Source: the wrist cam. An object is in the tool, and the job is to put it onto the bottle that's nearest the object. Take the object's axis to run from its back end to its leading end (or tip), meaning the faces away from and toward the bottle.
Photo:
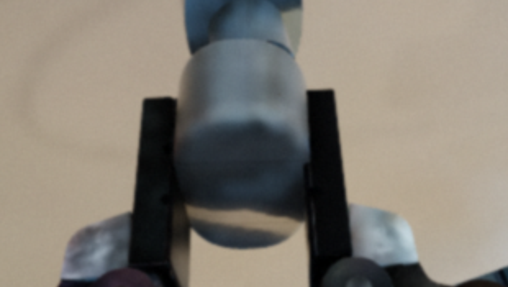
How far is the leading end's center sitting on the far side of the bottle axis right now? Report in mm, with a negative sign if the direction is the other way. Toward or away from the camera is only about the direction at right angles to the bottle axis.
3.8
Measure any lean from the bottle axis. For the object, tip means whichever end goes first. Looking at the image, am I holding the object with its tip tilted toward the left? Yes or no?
No
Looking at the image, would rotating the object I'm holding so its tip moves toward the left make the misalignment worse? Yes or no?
No
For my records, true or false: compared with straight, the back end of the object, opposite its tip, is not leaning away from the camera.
True
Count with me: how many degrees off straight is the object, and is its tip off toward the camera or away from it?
4 degrees, away from the camera.
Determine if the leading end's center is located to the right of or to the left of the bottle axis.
left
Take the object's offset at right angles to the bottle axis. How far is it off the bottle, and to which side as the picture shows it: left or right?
5.0 mm to the left
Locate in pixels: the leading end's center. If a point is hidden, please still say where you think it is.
[245, 116]
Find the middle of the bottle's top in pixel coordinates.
[256, 70]
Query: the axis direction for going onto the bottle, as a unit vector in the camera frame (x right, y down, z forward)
[-0.23, -0.78, 0.59]
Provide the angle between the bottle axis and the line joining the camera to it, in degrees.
47°
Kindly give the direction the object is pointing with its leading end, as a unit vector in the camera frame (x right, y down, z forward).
[-0.05, -0.76, 0.64]
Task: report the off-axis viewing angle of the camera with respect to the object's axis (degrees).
48°
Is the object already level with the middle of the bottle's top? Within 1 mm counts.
no
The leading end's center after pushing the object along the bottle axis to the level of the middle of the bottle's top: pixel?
[237, 86]
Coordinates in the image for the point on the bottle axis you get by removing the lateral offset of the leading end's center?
[264, 100]
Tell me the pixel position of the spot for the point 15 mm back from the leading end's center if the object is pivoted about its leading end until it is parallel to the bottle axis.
[258, 172]
